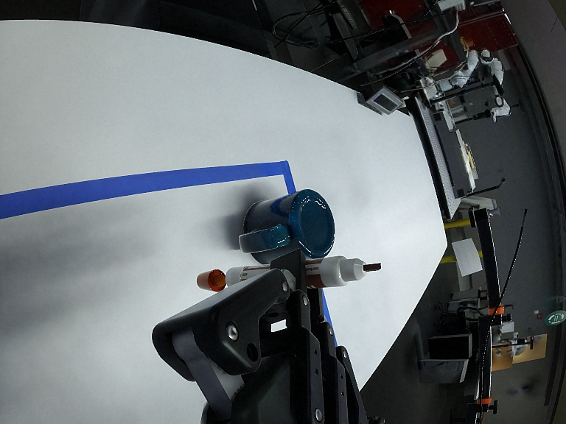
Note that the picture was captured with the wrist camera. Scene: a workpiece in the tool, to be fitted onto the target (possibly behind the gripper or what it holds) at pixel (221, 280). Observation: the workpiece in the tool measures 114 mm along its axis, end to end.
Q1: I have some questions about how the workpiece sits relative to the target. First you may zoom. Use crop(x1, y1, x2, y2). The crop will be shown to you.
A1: crop(170, 230, 270, 330)
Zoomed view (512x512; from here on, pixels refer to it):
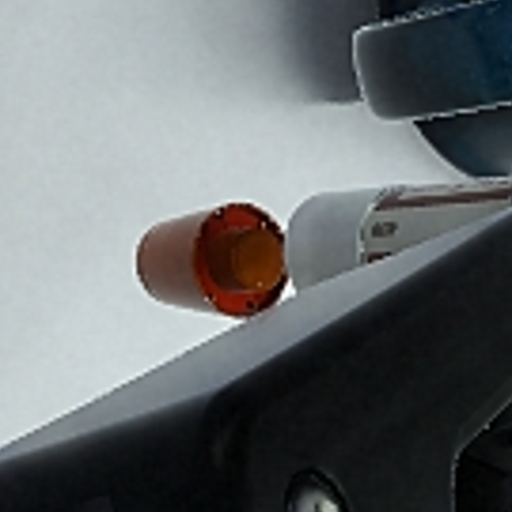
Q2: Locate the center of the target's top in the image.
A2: (261, 259)
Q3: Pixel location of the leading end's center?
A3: (329, 252)
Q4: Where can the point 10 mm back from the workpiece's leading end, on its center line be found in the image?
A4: (375, 250)
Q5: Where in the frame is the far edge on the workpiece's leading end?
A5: (374, 250)
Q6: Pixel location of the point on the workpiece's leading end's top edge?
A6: (326, 191)
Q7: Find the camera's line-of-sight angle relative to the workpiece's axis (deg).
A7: 41°
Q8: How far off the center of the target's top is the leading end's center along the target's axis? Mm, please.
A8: 19 mm
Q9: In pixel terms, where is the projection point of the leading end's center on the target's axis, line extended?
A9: (332, 256)
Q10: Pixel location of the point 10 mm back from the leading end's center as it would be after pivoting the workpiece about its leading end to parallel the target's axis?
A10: (371, 250)
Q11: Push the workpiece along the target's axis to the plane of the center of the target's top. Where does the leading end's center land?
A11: (259, 255)
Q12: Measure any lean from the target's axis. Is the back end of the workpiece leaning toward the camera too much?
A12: No
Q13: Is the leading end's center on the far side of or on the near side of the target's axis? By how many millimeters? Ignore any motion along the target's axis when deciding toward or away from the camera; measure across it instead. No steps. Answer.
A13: 0 mm
